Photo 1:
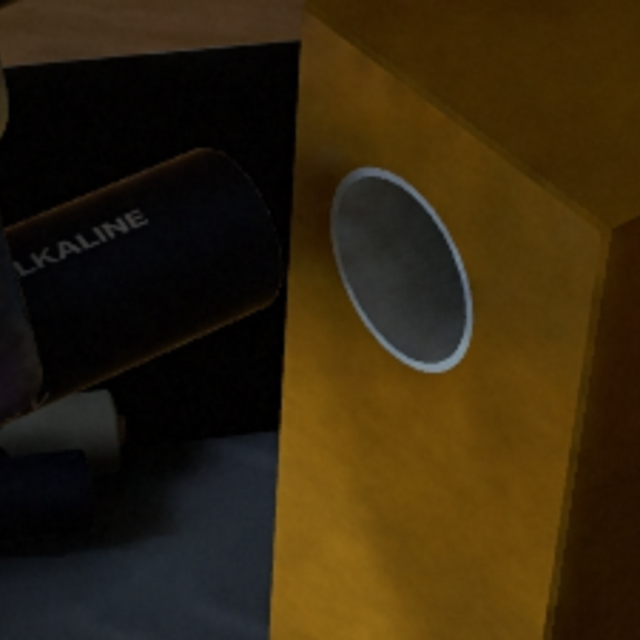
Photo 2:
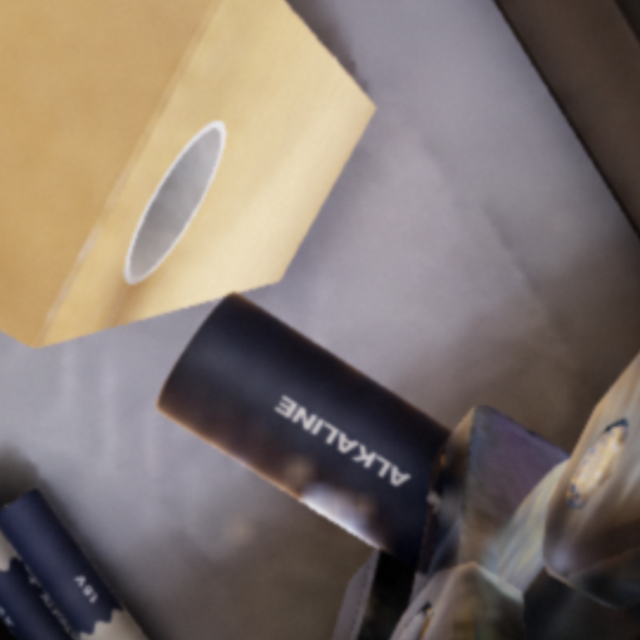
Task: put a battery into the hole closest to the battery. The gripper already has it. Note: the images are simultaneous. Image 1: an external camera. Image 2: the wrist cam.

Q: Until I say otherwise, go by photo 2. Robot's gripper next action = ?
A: Swing the battery's rear end 2° up in the image and 2° toward the camera, pivoting on its leading end. Shift the battery 11 mm up in the image and 1 mm toward the camera. Then guide it straight in.
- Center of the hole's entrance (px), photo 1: [400, 271]
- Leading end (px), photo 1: [235, 226]
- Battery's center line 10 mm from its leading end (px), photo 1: [134, 270]
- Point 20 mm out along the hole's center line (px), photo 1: [207, 362]
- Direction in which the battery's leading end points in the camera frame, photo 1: [0.78, -0.42, 0.47]
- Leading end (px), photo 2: [194, 349]
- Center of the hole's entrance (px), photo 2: [176, 203]
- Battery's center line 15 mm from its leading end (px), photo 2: [323, 431]
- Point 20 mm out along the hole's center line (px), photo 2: [354, 309]
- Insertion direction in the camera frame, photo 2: [-0.86, -0.51, -0.07]
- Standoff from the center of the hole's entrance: 8 mm
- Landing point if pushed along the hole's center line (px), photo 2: [118, 305]
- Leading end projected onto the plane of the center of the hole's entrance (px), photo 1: [313, 191]
